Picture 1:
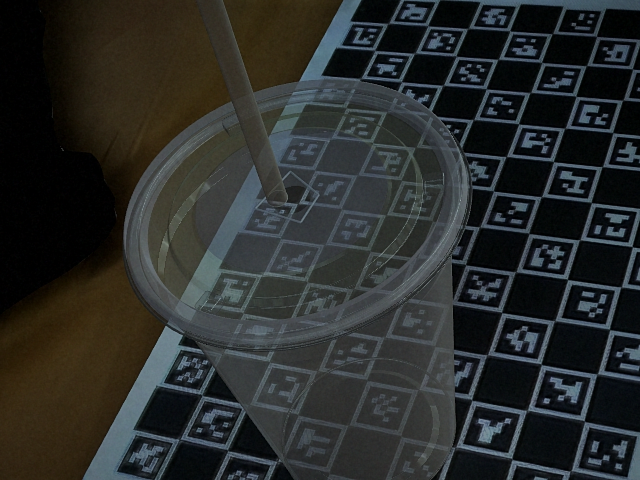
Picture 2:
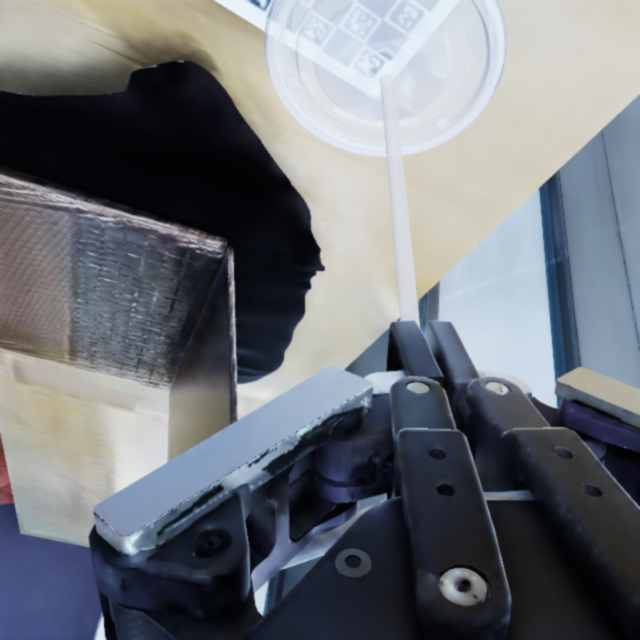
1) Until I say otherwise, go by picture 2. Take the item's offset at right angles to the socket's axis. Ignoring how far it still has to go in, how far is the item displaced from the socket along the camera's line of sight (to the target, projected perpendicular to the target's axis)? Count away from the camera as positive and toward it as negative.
+2 mm

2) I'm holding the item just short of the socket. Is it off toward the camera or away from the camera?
It's off away from the camera.

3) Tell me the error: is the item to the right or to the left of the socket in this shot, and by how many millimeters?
To the right, 4 millimeters

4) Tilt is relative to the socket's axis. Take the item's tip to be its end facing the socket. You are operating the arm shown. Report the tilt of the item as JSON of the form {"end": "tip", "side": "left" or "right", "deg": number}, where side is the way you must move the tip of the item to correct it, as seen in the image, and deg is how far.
{"end": "tip", "side": "right", "deg": 7}

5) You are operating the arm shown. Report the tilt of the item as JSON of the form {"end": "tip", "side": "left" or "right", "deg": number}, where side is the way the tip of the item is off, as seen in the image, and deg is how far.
{"end": "tip", "side": "left", "deg": 7}

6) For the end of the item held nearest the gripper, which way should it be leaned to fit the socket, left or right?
left
